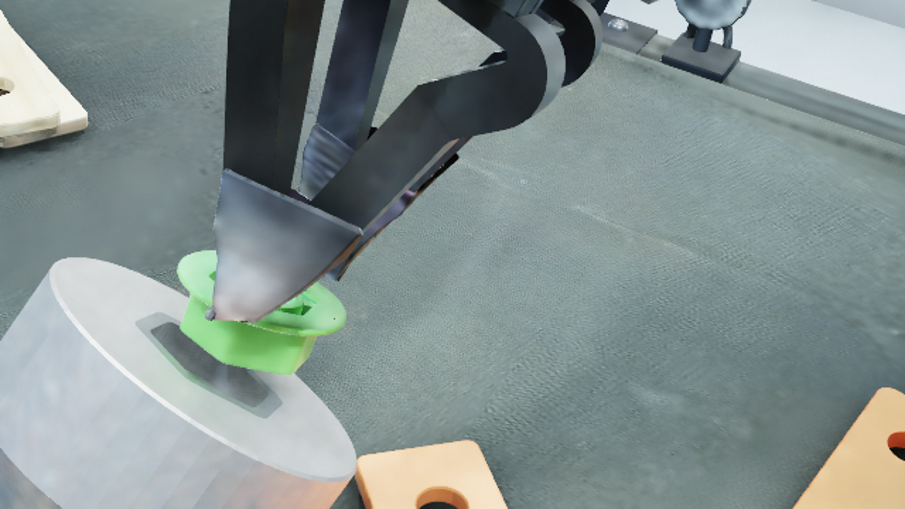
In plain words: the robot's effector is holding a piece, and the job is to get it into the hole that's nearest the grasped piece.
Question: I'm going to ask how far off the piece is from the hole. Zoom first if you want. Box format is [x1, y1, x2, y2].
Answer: [70, 230, 310, 470]
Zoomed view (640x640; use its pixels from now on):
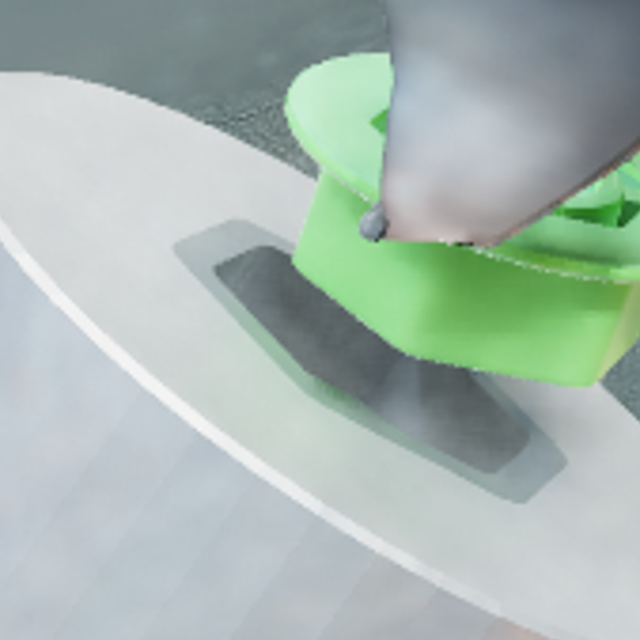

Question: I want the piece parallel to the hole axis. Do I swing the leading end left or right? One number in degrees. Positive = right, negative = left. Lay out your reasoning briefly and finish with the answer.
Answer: Leading end at x=467, y=302
10 mm back along its center line: x=509, y=183
If it were straight, that would be at x=544, y=195
The difference has a component of 35.7 px left
At about 13.54 px/mm, that's 35.7 / 13.54 = 2.6 mm
Its tail end leans asin(2.6 / 10) = 15° that way, so its leading end points right
Answer: -15

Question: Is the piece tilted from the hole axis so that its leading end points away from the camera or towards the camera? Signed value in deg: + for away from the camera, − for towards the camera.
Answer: +8

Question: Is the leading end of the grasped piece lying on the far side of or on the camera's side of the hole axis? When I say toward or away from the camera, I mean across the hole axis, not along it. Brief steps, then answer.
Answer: Leading end at x=467, y=302, hole at x=375, y=356
Gap along the axis ≈ 5.9 mm
Pushed straight in, it lands at x=423, y=364
Its miss has a component of 20.7 px away from the camera
Scale that way ≈ 3.71 px/mm
Offset = 20.7 / 3.71 = 5.6 mm
Answer: Far side
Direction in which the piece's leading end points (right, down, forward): [-0.35, 0.90, 0.27]
